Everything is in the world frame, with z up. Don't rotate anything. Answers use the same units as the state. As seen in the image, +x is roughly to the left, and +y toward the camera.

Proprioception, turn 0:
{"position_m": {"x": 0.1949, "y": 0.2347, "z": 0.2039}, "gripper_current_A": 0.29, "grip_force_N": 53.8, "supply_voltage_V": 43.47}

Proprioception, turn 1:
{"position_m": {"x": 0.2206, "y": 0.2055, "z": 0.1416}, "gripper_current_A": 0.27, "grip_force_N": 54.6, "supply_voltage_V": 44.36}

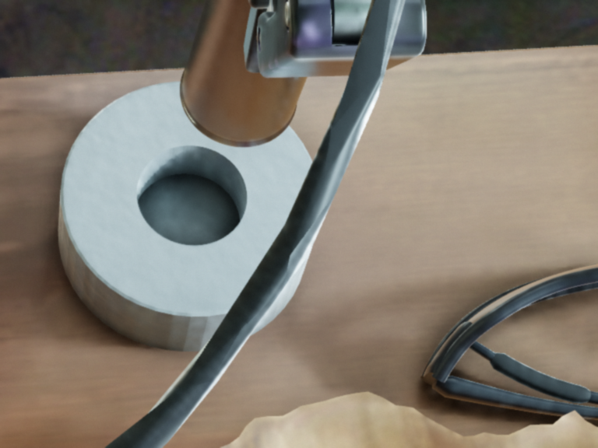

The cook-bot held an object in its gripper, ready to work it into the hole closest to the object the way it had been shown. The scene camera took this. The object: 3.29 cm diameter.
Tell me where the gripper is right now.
{"x": 0.2206, "y": 0.2055, "z": 0.1416}
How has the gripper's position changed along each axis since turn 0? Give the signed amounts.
{"x": 0.0257, "y": -0.0292, "z": -0.0623}
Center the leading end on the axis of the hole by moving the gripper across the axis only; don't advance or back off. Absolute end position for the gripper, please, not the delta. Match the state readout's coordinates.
{"x": 0.2280, "y": 0.2084, "z": 0.1416}
